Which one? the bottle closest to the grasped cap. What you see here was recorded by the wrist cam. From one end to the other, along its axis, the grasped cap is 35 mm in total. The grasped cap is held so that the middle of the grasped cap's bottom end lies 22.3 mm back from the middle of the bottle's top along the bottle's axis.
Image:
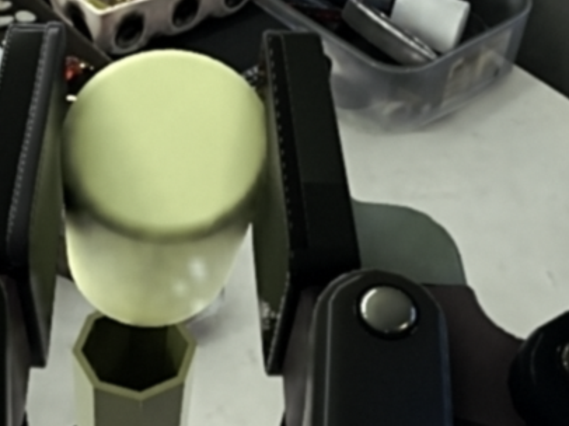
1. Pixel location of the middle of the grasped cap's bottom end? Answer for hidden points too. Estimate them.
x=151, y=248
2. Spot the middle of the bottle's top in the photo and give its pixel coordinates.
x=135, y=347
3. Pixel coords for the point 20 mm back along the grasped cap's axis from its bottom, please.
x=156, y=193
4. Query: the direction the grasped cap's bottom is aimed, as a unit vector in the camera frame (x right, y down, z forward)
[-0.05, 0.42, 0.90]
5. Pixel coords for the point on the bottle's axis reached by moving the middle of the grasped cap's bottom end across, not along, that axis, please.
x=138, y=258
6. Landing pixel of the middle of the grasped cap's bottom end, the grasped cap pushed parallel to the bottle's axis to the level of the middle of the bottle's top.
x=147, y=337
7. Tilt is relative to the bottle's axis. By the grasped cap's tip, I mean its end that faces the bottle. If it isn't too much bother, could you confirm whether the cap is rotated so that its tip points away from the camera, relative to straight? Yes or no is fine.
Yes
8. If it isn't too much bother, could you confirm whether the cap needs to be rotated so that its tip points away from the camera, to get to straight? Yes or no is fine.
No
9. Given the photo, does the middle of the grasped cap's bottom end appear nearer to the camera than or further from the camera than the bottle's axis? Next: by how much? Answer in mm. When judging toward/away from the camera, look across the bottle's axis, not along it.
Further, 2.1 mm
